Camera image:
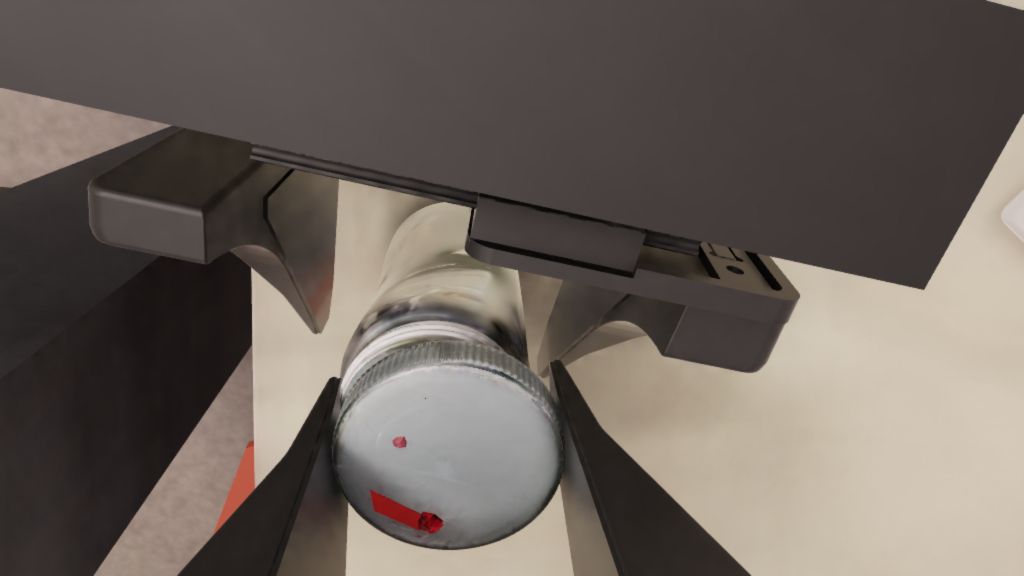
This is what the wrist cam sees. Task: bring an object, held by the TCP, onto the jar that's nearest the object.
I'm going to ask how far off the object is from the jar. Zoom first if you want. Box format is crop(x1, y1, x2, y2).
crop(220, 166, 630, 576)
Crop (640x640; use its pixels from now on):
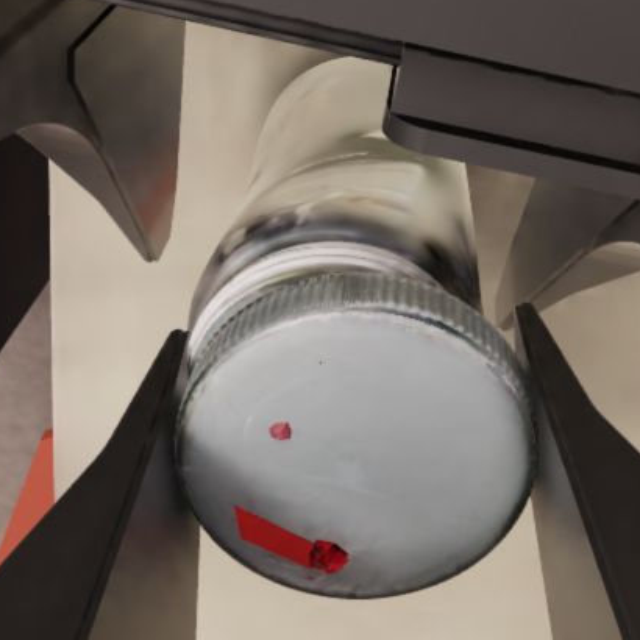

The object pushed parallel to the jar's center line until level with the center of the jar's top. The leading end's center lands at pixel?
(362, 407)

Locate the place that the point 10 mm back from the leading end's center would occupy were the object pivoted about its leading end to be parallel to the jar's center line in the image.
(357, 462)

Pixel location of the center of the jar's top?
(330, 400)

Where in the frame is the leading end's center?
(361, 421)

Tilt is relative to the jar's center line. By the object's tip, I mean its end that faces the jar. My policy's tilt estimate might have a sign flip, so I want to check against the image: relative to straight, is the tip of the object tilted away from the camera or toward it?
The tip is tilted toward the camera.

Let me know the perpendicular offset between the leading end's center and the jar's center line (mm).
5.0 mm
